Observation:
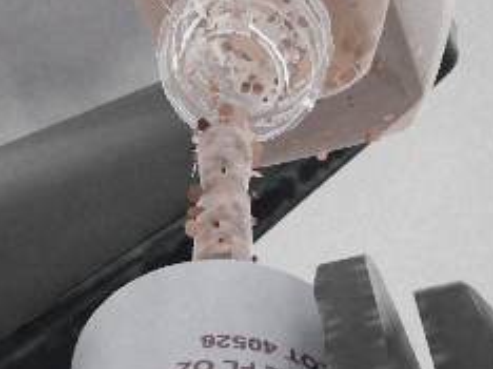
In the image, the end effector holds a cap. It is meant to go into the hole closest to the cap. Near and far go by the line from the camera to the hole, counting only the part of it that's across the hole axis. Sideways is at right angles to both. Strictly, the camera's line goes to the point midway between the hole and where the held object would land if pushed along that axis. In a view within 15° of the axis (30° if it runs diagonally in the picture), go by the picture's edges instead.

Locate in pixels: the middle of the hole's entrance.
x=232, y=77

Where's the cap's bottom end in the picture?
x=225, y=121

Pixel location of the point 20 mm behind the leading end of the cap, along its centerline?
x=220, y=310

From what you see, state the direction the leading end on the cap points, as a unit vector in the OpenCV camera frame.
[0.04, -0.56, 0.83]

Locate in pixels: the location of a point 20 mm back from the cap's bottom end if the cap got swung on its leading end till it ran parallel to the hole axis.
x=148, y=297

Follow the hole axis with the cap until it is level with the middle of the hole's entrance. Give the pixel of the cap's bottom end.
x=242, y=82

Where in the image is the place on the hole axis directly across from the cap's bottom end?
x=214, y=117

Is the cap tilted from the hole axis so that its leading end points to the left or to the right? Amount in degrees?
Left, 11°

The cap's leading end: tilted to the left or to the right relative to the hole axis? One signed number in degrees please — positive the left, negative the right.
11
